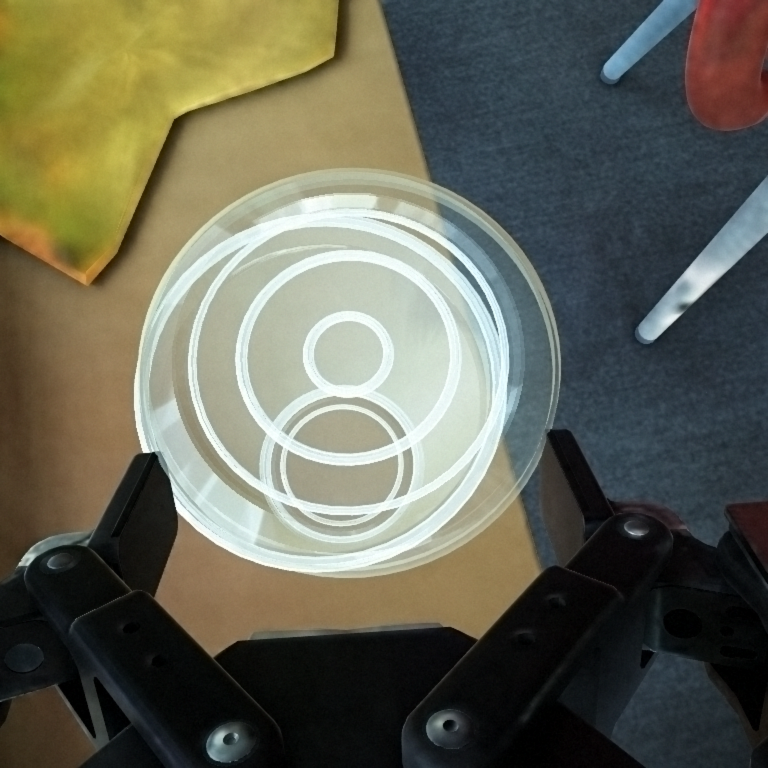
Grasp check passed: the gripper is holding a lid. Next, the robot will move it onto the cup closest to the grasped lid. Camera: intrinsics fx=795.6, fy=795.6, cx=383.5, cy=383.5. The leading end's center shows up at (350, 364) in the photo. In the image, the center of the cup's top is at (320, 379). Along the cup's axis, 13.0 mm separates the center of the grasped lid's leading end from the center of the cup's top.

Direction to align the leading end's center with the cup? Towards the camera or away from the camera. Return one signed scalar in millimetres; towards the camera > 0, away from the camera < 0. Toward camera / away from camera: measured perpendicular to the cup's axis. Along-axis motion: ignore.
-2
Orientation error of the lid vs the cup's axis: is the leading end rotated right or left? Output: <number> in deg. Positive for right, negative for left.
1
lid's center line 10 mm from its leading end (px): (347, 350)
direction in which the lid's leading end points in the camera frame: [0.01, 0.27, 0.96]
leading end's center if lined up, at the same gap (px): (316, 363)
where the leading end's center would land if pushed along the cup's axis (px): (352, 380)
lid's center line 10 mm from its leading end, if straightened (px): (348, 350)
